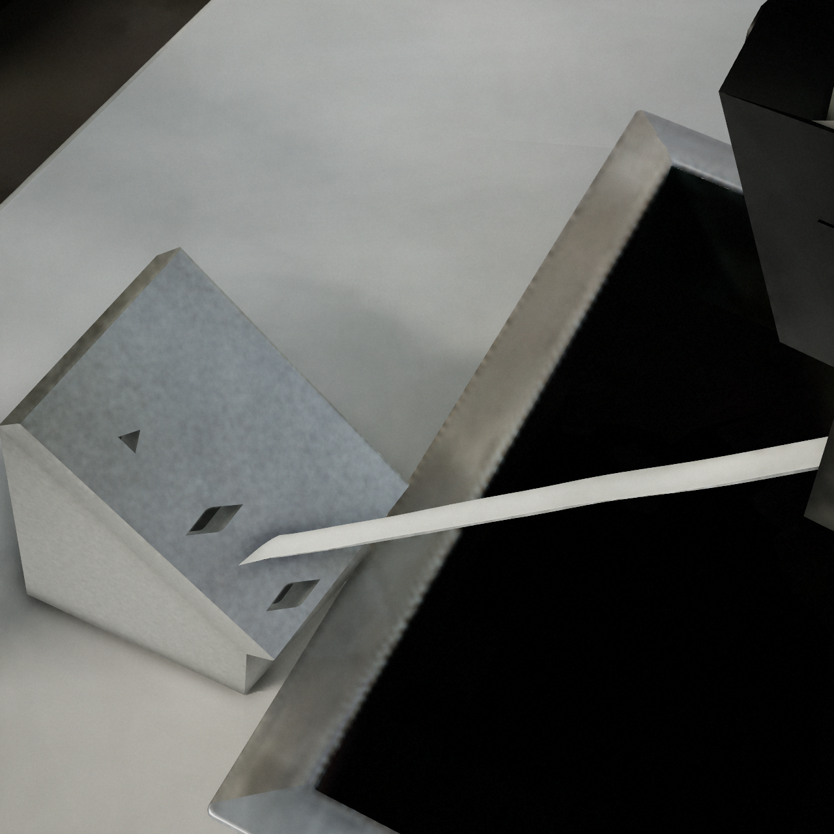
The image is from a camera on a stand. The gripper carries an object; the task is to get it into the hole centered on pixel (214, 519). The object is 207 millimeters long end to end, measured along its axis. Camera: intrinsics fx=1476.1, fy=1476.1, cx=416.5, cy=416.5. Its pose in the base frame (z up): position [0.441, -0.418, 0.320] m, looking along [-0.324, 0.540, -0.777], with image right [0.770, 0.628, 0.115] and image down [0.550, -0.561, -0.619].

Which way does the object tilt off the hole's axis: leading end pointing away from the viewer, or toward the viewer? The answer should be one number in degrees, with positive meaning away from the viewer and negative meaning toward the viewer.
-11

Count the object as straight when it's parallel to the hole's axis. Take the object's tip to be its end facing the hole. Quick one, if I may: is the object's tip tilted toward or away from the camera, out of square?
Toward

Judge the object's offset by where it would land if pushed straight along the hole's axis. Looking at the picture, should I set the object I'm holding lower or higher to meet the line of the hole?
higher

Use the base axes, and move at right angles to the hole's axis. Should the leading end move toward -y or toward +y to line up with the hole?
-y

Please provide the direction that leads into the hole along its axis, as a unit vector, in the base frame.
[-0.65, 0.13, -0.75]

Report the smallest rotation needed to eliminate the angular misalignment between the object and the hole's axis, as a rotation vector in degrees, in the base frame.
[10, 0, -9]

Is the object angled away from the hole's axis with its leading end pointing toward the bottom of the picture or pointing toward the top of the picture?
down

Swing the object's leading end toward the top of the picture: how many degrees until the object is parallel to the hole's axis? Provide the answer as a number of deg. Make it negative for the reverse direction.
9

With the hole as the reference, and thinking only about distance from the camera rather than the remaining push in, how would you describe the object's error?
Further from the camera than the target

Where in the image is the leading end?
(259, 549)

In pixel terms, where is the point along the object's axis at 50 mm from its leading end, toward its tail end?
(412, 522)

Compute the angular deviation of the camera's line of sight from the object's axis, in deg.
36°

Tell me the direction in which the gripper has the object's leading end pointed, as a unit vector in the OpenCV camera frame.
[-0.66, 0.16, 0.73]

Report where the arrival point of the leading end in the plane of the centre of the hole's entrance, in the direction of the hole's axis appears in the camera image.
(245, 547)
